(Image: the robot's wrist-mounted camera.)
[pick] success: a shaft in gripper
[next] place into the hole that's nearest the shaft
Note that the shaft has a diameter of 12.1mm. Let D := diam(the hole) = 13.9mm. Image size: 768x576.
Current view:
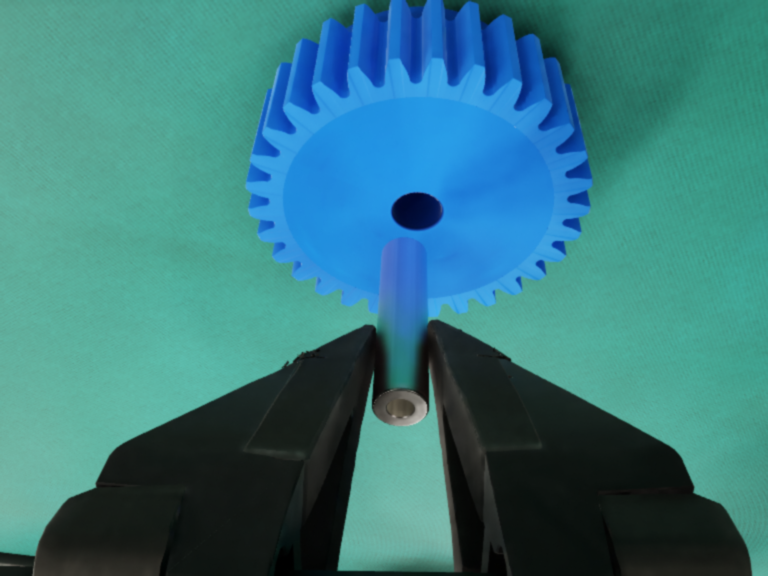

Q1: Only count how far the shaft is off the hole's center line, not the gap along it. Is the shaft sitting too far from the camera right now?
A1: No

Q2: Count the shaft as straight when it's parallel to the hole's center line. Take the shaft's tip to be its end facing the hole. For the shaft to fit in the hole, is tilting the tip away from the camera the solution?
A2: No

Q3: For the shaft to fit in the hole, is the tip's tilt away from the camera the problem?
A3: Yes
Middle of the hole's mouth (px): (417, 212)
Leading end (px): (404, 254)
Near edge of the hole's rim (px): (417, 193)
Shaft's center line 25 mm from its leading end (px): (402, 317)
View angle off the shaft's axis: 37 degrees
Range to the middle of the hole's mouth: 20.5 cm
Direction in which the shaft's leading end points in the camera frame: [0.04, -0.64, 0.77]
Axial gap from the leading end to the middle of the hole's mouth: 18.6 mm
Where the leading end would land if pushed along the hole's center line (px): (405, 207)
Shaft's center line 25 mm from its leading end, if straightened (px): (402, 328)
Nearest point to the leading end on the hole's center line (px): (417, 259)
